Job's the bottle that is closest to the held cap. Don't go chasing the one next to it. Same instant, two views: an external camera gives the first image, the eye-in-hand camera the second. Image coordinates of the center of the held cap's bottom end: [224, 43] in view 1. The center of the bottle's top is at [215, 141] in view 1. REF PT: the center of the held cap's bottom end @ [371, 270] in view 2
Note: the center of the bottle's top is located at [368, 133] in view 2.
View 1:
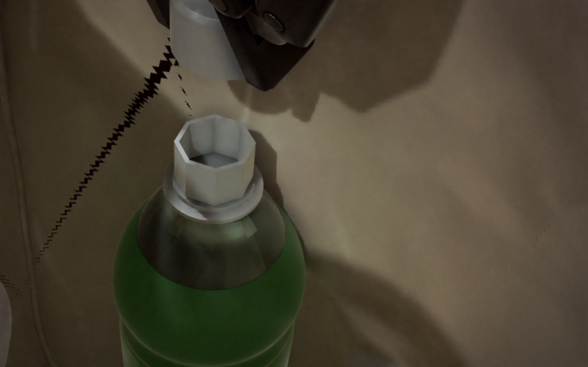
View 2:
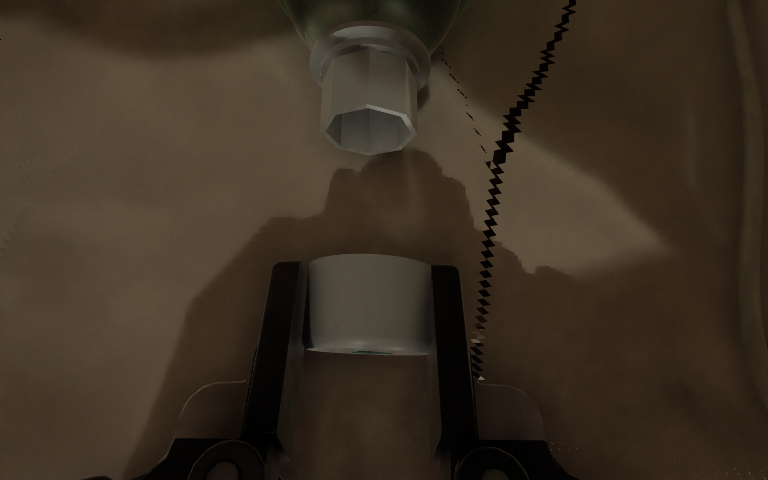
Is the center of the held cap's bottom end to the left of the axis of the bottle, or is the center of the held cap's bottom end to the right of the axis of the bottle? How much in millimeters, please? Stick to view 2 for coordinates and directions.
2 mm right
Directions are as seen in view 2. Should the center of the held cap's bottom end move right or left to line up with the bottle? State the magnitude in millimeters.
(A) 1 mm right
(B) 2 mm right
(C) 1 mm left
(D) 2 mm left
D
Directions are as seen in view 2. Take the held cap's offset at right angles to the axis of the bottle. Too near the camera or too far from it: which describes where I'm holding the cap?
Too far from it.
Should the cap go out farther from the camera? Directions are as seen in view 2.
No
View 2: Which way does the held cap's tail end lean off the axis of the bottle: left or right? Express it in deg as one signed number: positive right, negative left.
-1
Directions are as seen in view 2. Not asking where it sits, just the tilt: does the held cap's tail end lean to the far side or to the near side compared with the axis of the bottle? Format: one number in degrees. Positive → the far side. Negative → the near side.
-1
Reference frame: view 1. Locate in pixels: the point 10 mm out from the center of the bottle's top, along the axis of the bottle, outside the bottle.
[216, 118]
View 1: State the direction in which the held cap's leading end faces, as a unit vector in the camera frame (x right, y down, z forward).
[-0.10, 0.65, 0.75]
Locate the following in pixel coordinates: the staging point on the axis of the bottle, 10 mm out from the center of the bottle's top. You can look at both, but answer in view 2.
[367, 169]
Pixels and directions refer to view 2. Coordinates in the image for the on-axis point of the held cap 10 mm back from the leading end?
[369, 312]
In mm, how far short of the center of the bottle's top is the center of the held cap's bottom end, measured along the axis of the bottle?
35 mm
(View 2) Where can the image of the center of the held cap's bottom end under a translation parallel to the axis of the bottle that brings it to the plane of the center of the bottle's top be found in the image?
[375, 141]
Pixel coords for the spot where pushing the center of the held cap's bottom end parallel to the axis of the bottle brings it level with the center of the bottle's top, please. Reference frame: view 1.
[220, 132]
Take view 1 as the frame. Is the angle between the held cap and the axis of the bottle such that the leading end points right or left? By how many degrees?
0°
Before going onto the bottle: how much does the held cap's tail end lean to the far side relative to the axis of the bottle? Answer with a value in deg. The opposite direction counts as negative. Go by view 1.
-2
